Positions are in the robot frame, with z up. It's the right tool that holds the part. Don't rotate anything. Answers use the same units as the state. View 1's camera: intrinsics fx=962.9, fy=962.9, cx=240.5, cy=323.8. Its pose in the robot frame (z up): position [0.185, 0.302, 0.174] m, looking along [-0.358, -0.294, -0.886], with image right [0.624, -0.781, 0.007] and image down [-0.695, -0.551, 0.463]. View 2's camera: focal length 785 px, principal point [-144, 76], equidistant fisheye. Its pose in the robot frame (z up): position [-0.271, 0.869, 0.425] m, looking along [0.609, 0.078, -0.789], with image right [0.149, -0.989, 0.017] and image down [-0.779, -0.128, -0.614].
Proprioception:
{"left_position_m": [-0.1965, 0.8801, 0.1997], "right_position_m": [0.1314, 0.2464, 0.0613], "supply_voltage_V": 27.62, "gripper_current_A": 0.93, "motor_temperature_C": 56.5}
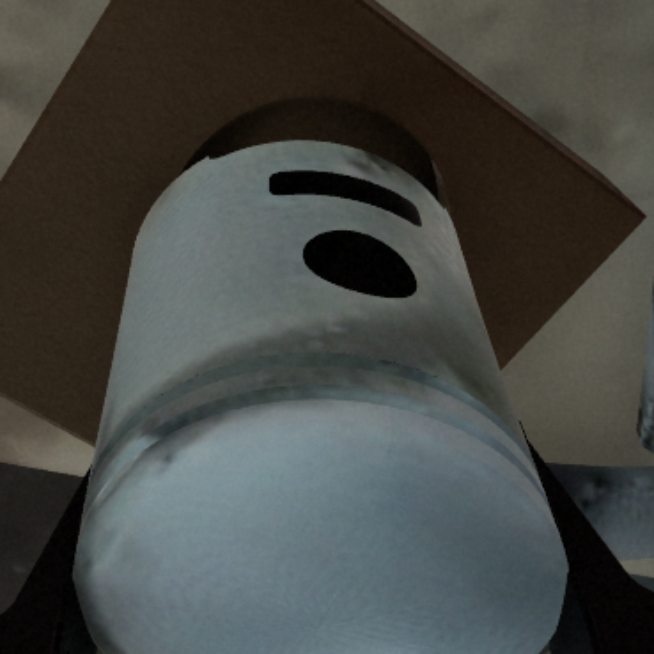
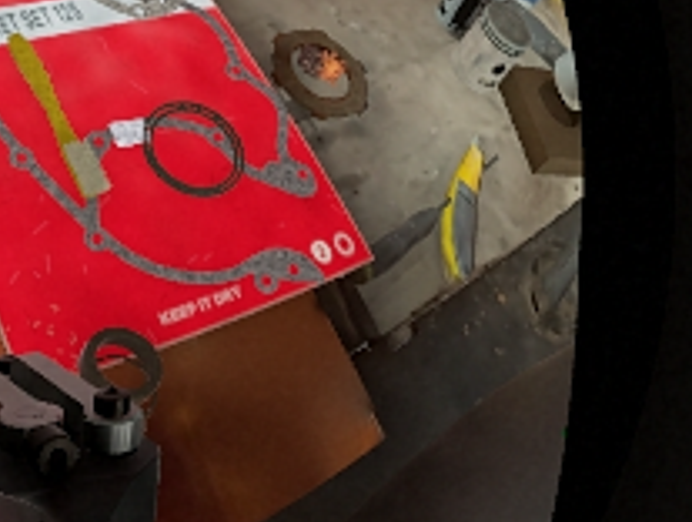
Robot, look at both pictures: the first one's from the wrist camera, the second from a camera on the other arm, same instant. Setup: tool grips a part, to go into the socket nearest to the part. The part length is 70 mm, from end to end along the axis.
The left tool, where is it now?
[-0.1965, 0.8801, 0.1997]
